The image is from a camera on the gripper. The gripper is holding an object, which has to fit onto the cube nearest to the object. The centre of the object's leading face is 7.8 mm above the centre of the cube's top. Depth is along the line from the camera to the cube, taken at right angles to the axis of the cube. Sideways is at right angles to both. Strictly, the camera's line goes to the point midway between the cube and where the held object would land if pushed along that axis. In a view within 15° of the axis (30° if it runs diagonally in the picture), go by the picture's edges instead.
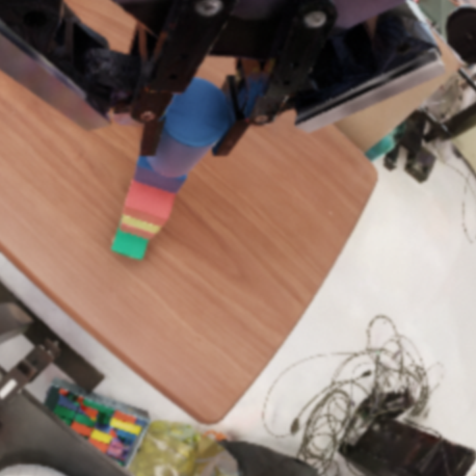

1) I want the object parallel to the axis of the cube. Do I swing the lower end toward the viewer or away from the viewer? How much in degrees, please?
Toward, 7°
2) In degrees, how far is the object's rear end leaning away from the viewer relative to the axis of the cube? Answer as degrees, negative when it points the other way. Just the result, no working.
-7
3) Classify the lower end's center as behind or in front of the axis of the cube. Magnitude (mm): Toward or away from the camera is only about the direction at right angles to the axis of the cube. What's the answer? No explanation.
In front, 3 mm
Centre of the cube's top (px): (168, 149)
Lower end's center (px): (172, 150)
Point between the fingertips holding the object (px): (182, 137)
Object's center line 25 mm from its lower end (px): (180, 137)
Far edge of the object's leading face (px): (181, 127)
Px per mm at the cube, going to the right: 1.7
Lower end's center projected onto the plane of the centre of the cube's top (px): (170, 156)
